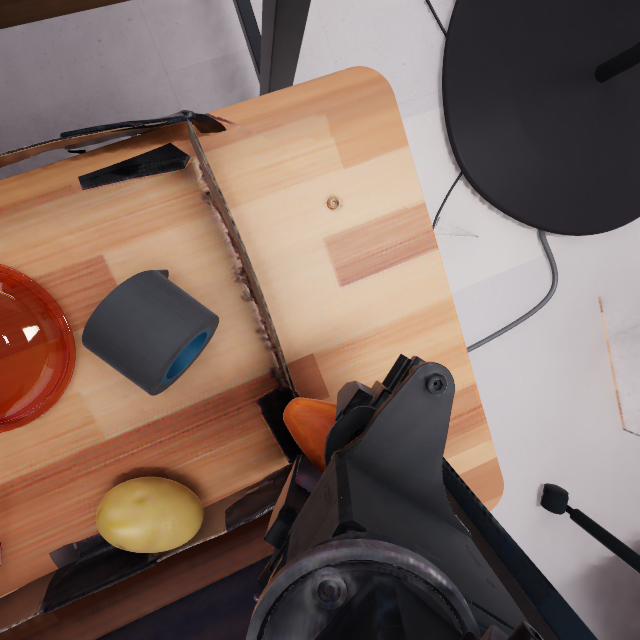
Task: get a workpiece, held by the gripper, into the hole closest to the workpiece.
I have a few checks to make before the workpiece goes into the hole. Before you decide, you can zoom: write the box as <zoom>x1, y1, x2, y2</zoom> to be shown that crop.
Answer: <zoom>120, 210, 370, 460</zoom>
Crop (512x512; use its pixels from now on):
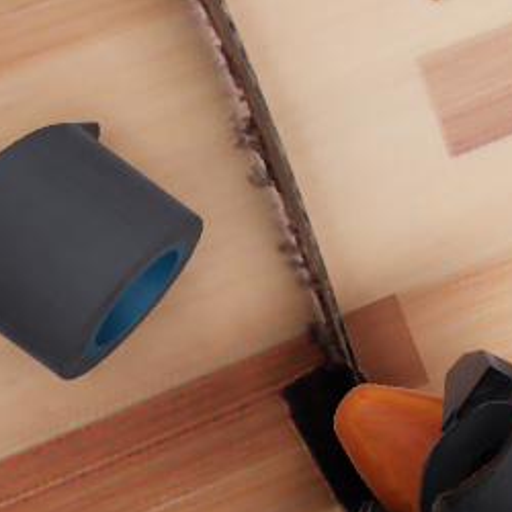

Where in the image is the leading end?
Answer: (341,401)

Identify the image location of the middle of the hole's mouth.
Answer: (138,297)

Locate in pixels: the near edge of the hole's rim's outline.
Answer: (126,290)

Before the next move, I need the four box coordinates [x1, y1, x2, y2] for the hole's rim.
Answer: [95, 250, 178, 346]

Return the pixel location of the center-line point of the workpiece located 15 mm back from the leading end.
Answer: (397,438)

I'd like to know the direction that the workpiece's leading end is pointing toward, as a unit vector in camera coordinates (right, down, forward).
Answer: [-0.83, -0.55, 0.02]

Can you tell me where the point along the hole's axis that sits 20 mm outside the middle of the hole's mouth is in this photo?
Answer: (211,351)

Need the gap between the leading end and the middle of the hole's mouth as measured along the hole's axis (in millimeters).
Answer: 49.9

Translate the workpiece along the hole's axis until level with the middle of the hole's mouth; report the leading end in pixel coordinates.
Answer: (162,268)

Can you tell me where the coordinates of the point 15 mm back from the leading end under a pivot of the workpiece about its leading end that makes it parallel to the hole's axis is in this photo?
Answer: (394,440)

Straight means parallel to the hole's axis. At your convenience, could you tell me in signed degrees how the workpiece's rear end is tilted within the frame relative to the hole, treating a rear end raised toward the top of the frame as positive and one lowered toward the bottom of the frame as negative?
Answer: +3°

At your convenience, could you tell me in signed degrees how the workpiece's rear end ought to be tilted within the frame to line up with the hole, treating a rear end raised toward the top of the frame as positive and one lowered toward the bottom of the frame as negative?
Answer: -3°

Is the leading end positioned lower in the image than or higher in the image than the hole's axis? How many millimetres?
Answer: 8.0 mm higher

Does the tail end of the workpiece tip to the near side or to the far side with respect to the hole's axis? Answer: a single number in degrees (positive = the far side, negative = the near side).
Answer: -3

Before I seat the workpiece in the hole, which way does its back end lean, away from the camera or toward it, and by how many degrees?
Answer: Toward the camera, by 3 degrees.
